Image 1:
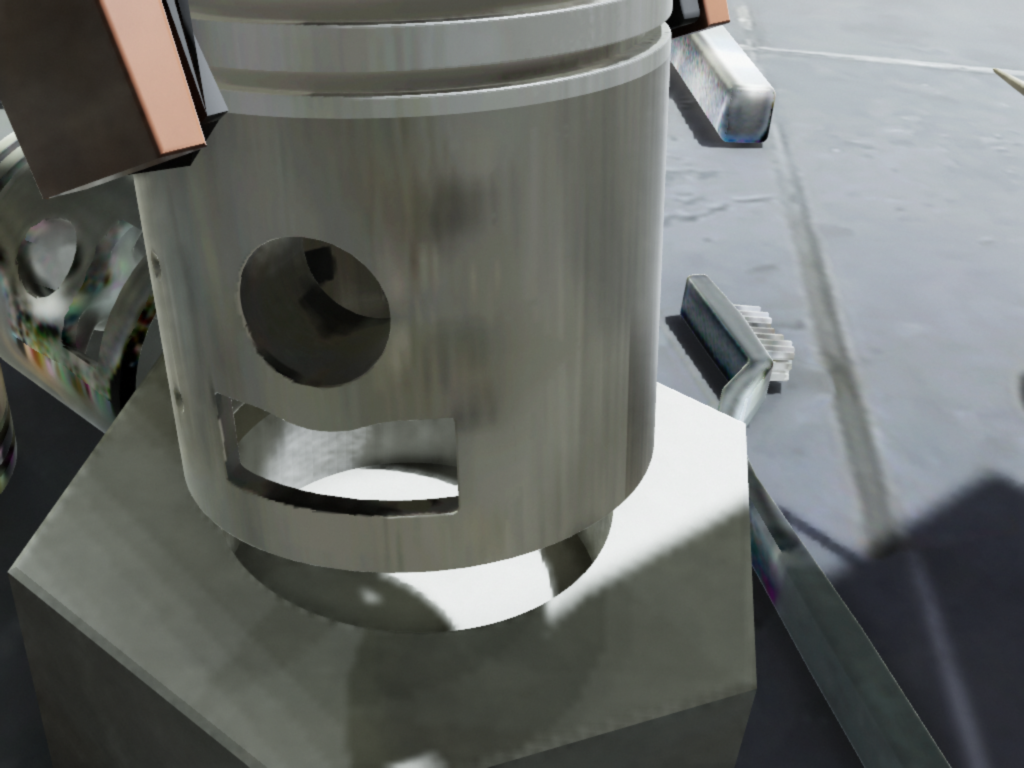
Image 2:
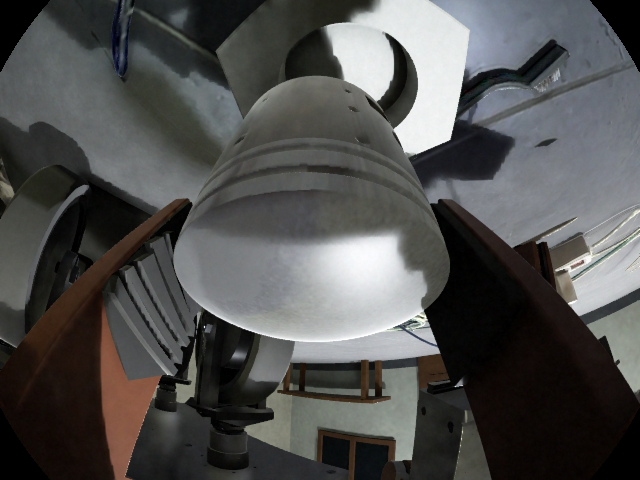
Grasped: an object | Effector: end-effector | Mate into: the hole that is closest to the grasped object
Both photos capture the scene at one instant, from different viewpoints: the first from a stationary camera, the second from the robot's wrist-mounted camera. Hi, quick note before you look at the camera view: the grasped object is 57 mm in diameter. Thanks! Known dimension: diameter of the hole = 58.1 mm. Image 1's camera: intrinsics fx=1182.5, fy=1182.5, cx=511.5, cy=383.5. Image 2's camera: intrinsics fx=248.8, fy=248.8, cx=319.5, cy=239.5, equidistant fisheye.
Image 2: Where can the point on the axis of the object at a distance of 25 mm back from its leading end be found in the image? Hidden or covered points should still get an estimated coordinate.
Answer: (314, 190)
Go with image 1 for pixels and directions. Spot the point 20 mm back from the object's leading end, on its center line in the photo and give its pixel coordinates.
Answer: (412, 285)
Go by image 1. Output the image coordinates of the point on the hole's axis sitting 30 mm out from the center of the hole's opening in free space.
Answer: (424, 313)
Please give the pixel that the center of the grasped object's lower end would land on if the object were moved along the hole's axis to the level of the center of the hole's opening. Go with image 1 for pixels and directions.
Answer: (416, 577)
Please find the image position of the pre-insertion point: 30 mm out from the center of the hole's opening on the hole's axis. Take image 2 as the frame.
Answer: (354, 127)
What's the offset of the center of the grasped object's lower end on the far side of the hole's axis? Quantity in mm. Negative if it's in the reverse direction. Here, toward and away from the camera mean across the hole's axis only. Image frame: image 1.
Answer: -19.1
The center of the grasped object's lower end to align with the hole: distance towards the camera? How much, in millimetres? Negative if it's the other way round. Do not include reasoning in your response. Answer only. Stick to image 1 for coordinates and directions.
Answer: -19.1
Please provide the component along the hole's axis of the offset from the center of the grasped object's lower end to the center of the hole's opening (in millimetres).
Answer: 24.2
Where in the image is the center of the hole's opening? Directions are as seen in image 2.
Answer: (349, 89)
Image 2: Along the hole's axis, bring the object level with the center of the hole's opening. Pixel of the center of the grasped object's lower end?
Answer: (318, 116)
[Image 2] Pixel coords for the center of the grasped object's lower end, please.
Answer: (316, 149)
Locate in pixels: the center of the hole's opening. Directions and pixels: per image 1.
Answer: (418, 486)
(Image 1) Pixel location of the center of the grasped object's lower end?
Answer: (421, 435)
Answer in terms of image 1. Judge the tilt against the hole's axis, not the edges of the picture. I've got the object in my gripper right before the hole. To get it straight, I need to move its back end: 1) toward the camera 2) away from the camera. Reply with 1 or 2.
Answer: 1
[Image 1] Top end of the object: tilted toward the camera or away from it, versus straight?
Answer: Away
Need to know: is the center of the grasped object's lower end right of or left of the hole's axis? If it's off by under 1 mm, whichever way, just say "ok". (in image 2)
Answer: left
